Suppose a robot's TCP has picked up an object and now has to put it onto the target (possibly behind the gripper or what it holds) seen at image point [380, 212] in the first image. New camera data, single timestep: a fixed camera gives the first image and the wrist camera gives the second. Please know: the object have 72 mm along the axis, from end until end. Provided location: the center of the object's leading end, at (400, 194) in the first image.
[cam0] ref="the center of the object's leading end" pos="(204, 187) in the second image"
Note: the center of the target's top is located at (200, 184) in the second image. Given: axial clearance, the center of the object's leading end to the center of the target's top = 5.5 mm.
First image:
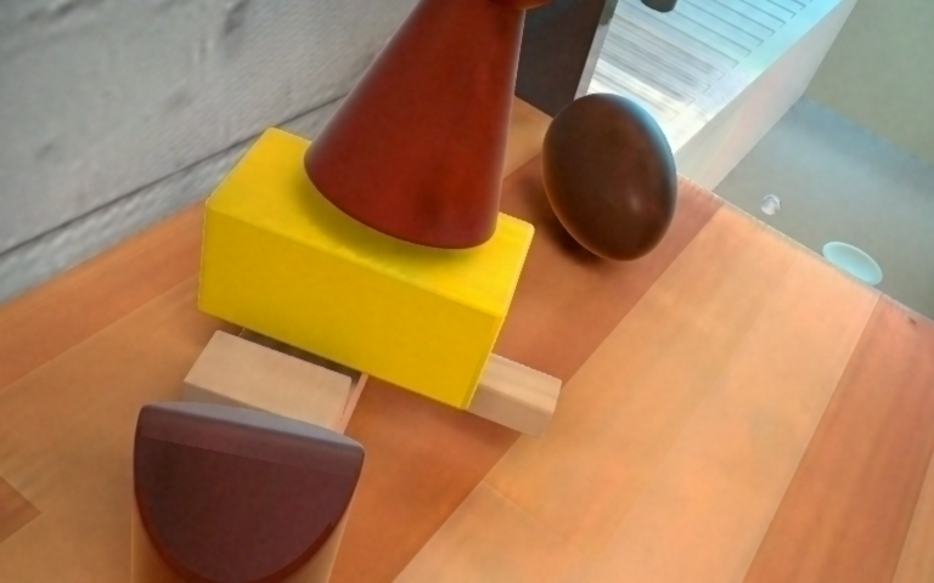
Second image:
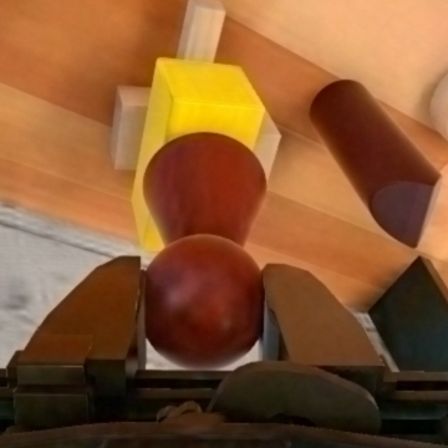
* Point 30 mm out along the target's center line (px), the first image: (413, 79)
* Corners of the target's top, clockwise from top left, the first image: (269, 122), (538, 223), (507, 314), (202, 200)
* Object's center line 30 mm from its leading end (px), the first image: (459, 48)
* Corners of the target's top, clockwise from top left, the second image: (172, 98), (267, 107), (223, 254), (141, 253)
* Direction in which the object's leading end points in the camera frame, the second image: [-0.02, -0.51, 0.86]
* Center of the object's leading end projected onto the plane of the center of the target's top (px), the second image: (201, 177)
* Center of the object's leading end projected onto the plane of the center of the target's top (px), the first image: (394, 216)

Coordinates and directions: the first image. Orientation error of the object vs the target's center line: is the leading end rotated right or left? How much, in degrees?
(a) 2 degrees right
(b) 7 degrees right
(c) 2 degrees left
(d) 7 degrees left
d

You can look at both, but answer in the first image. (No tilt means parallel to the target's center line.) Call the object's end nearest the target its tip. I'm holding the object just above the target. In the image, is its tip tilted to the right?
No

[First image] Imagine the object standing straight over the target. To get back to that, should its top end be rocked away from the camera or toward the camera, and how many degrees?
Toward the camera, 13 degrees.

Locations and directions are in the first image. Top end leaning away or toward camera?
away

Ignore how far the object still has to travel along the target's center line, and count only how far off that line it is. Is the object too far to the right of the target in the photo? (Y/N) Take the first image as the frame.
Y

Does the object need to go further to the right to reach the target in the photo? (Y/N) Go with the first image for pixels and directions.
N

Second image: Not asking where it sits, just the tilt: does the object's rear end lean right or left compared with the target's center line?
Left

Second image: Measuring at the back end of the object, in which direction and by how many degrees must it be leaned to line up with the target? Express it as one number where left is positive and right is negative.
-10°
